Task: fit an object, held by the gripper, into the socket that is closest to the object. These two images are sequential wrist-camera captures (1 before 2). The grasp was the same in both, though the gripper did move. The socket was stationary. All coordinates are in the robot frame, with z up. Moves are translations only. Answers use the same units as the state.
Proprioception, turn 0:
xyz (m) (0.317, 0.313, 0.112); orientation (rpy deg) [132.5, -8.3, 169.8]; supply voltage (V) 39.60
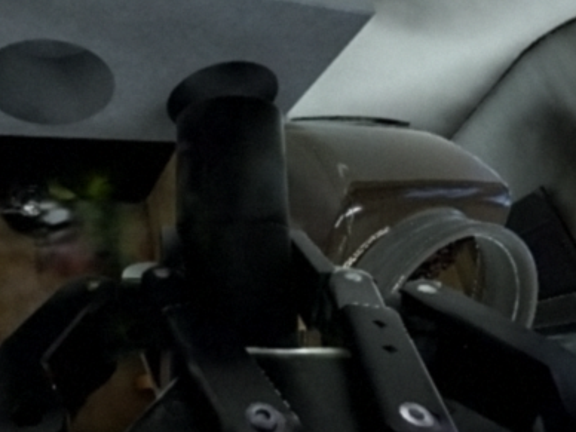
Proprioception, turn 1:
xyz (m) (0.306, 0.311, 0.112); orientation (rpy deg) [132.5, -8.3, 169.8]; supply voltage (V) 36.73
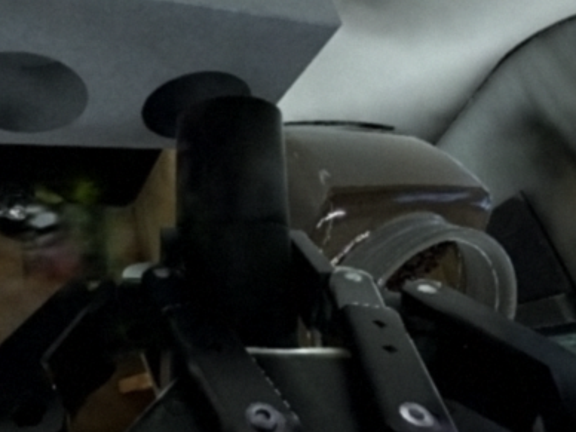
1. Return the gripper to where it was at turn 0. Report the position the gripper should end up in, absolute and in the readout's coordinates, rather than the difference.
(0.317, 0.313, 0.112)

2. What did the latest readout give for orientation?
[132.5, -8.3, 169.8]
